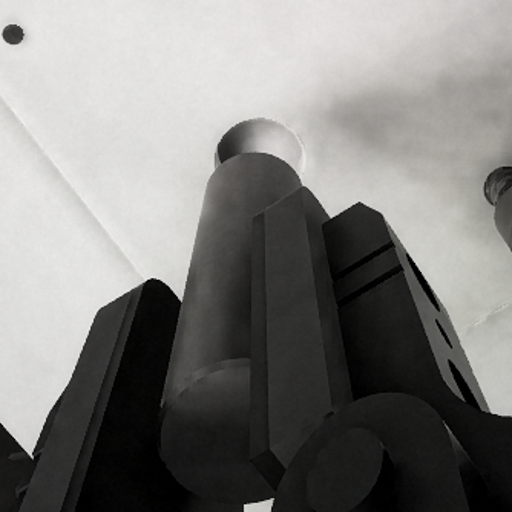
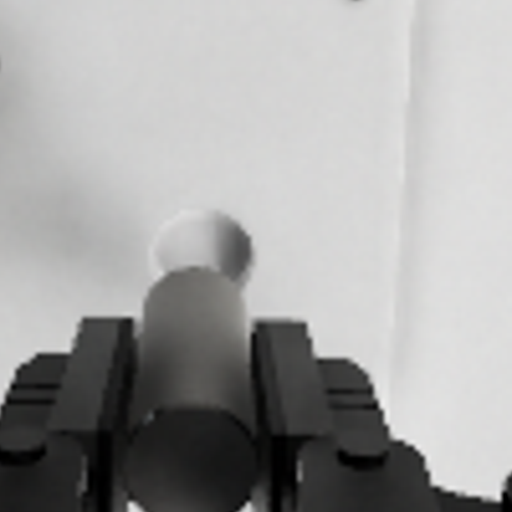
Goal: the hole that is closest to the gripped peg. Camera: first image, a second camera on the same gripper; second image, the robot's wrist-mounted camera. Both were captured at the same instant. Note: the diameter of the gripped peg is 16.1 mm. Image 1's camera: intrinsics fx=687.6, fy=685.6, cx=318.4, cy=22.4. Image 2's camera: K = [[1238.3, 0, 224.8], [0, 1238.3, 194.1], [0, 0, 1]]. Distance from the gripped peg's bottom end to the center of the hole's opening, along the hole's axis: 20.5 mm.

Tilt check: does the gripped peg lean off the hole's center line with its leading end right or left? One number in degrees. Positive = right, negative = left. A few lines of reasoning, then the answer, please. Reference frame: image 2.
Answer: Leading end at (194, 315)
30 mm back along its center line: (192, 398)
If it were straight, that would be at (188, 399)
The difference has a component of 3.7 px right
At about 7.79 px/mm, that's 3.7 / 7.79 = 0.5 mm
Its back end leans asin(0.5 / 30) = 1° that way, so its leading end points left
Answer: -1
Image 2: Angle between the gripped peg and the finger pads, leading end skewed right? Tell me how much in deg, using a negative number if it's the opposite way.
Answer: 0
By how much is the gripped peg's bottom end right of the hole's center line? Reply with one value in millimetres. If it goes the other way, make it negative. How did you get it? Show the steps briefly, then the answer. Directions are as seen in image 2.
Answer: Leading end at (194, 315), hole at (201, 258)
Gap along the axis ≈ 20.5 mm
Pushed straight in, it lands at (197, 271)
Its miss has a component of 3.0 px left
Scale that way ≈ 5.97 px/mm
Offset = 3.0 / 5.97 = 0.5 mm
Answer: -0.5
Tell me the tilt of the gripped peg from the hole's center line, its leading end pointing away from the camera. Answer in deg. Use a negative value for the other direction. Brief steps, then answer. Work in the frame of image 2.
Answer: If it were straight, the gripped peg would be seen about 21° from end-on
It's seen about 21° from end-on
Its back end leans 21 - 21 = 0°
Answer: 0
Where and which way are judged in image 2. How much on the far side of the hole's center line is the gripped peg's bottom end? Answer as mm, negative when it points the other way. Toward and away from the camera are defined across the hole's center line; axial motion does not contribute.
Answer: +2.4
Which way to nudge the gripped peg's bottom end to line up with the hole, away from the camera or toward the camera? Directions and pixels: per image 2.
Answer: toward
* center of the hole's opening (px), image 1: (259, 161)
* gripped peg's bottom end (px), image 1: (254, 197)
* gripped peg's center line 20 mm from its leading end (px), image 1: (251, 264)
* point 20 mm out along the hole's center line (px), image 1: (259, 208)
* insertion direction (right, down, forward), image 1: [-0.08, -0.19, 0.98]
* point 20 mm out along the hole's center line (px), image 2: (199, 300)
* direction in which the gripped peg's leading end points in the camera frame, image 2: [-0.01, -0.26, 0.97]
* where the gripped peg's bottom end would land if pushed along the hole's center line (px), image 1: (255, 149)
